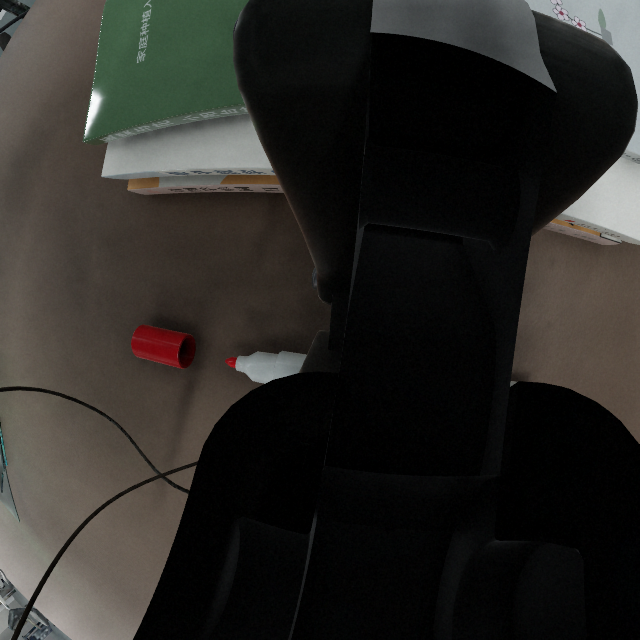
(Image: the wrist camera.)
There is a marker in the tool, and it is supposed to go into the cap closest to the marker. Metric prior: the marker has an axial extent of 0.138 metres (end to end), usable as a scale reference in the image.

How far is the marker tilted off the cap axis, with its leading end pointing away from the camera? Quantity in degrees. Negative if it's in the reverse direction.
-0.4
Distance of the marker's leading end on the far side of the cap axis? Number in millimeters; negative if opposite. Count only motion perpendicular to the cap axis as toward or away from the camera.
-3.6
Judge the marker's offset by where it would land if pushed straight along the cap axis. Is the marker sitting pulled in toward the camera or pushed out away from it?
Pulled in toward the camera, 3.6 mm.
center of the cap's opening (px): [187, 351]
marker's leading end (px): [225, 360]
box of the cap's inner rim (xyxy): [179, 337, 194, 366]
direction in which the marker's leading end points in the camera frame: [-0.98, -0.13, 0.14]
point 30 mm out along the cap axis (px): [245, 364]
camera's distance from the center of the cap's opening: 15.9 cm
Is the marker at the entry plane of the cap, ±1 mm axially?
no
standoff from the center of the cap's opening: 22.2 mm
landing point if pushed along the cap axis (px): [183, 351]
